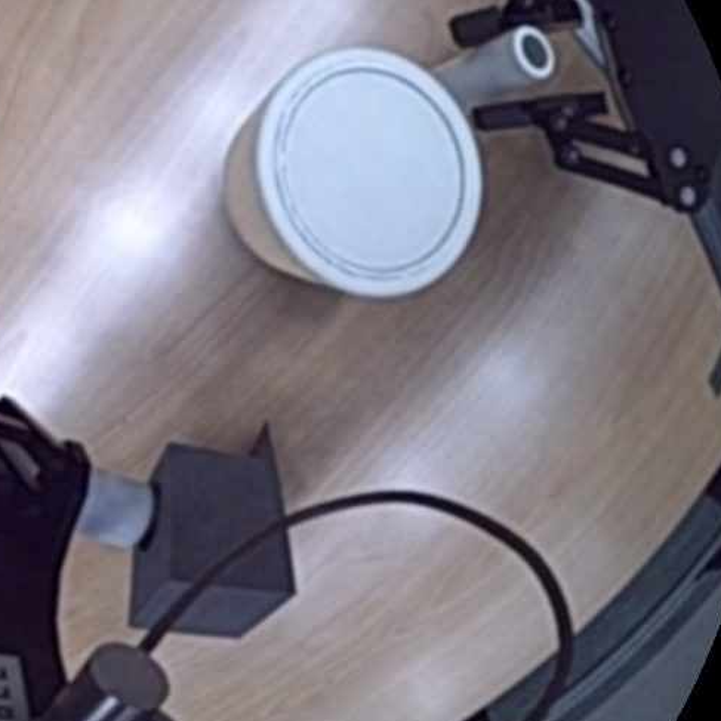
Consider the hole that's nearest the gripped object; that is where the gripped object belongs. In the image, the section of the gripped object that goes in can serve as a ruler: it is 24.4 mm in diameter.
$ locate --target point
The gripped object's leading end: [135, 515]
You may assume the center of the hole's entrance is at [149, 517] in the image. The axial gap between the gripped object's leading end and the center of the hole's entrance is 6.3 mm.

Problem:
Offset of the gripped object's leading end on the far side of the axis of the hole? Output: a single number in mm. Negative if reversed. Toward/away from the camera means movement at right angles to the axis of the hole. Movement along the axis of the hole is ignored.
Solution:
-3.9

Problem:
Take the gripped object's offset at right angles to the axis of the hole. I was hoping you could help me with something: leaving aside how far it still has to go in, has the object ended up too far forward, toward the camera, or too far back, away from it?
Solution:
forward

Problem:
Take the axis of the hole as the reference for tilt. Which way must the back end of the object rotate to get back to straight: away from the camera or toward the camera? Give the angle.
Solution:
Away from the camera, 15°

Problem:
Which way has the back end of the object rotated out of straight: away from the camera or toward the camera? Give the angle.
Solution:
Toward the camera, 15°
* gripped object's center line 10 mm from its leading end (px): [111, 507]
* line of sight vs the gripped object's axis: 62°
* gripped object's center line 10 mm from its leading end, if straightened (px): [108, 510]
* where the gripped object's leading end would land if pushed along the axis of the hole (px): [152, 518]
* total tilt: 16°
